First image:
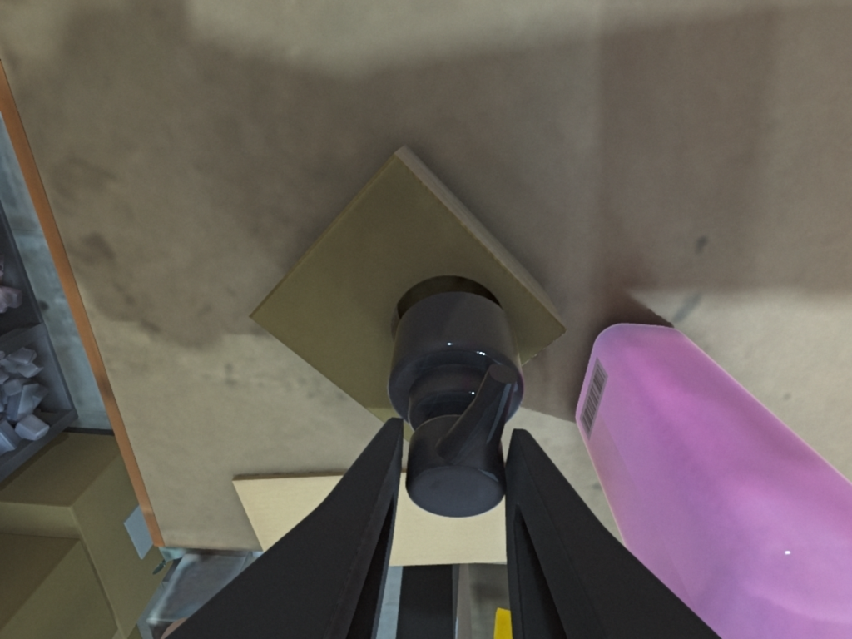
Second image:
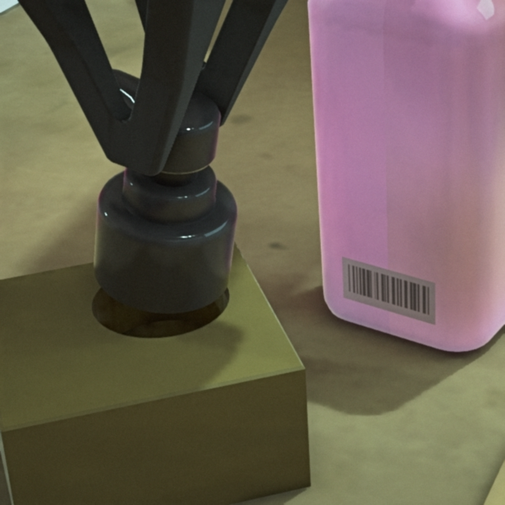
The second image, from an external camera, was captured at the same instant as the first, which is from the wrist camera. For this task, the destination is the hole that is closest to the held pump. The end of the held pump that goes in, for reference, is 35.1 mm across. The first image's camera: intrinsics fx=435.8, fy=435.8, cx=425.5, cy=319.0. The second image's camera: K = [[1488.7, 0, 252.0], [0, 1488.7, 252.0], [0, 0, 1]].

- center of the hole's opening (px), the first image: (448, 329)
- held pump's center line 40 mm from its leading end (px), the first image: (455, 456)
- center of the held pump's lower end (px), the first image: (455, 341)
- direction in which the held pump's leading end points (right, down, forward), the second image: [-0.11, 0.80, 0.59]
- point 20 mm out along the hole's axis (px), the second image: (153, 233)
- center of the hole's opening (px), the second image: (160, 299)
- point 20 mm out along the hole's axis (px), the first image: (448, 362)
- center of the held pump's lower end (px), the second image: (162, 270)
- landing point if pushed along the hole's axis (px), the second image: (164, 296)
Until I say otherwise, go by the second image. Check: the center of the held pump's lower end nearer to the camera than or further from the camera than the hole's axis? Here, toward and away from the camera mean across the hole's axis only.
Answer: further
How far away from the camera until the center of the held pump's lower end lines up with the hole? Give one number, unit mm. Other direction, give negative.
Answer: -1.6
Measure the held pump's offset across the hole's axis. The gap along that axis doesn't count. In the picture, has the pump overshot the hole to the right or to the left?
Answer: It has overshot to the right.
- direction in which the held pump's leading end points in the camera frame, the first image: [0.05, -0.60, 0.80]
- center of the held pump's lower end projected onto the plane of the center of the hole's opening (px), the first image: (454, 329)
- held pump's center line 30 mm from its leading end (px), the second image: (171, 174)
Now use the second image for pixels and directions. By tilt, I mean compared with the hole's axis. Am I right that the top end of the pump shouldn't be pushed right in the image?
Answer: Yes
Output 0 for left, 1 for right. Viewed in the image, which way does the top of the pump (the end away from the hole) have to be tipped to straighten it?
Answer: 0
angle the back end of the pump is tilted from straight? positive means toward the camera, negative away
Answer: +7°
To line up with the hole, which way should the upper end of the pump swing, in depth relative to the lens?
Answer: Away from the lens
